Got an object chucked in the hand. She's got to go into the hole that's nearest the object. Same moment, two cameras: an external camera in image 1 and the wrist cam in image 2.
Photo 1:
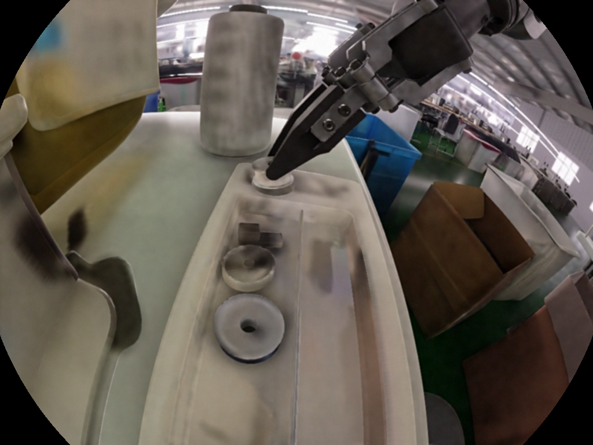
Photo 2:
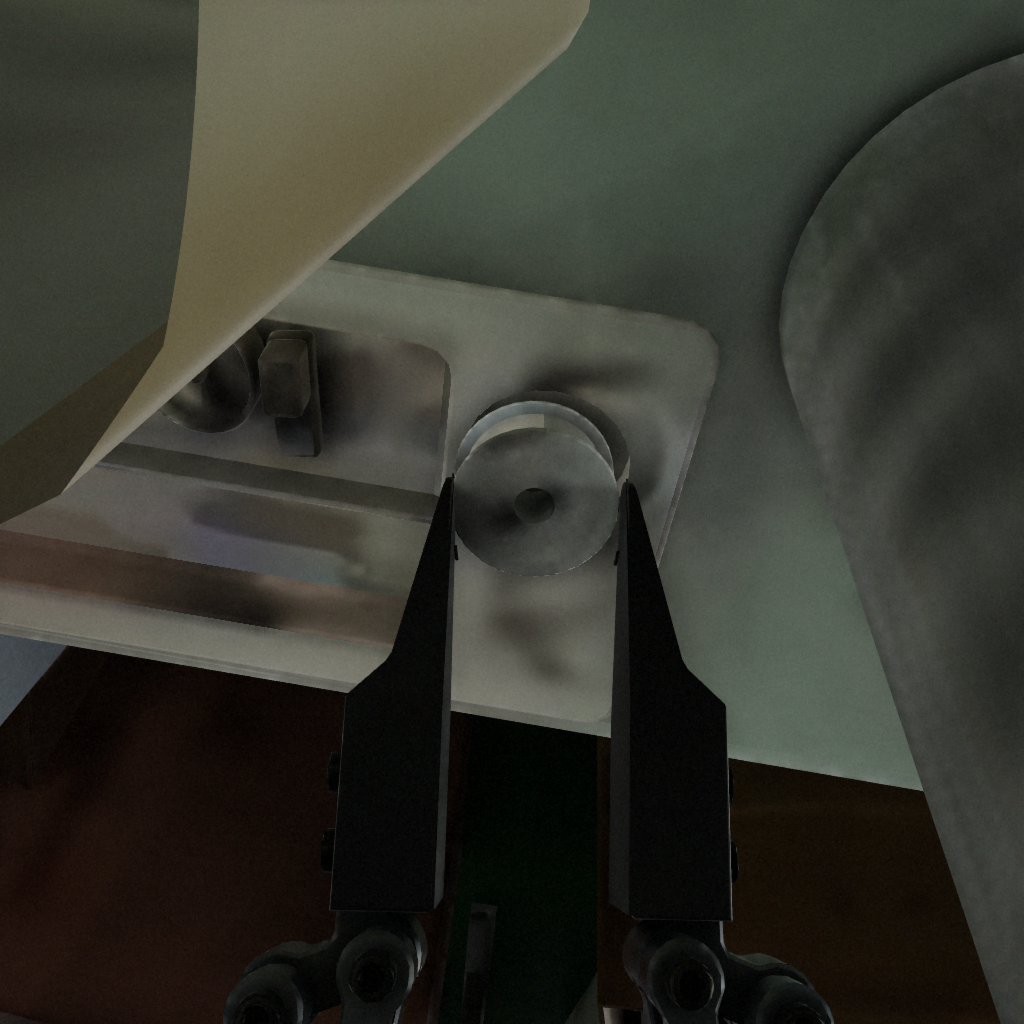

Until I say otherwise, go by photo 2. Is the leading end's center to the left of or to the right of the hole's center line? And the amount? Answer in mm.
Left, 2 mm
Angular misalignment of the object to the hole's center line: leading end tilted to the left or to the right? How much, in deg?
Left, 5°
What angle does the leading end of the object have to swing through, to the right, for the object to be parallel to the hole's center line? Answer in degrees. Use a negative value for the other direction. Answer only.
5
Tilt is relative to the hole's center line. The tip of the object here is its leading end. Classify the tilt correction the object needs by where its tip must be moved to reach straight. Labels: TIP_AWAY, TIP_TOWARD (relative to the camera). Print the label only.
TIP_TOWARD
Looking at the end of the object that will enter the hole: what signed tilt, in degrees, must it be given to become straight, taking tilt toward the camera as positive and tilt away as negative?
8°
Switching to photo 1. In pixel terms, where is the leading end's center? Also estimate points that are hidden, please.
(273, 179)
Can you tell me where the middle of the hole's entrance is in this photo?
(273, 183)
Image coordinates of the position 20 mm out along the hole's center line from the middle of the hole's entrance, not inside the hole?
(277, 154)
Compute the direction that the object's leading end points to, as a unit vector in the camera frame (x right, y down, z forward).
[-0.03, 0.80, 0.60]
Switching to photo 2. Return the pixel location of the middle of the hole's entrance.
(545, 464)
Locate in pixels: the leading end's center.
(533, 473)
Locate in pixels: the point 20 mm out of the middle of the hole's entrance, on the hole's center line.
(534, 540)
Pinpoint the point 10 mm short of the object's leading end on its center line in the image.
(534, 504)
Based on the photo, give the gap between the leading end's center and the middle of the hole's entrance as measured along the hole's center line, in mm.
4 mm
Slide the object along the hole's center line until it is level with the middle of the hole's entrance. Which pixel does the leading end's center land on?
(535, 461)
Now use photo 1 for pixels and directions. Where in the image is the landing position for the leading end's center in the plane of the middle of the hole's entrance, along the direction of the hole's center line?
(272, 184)
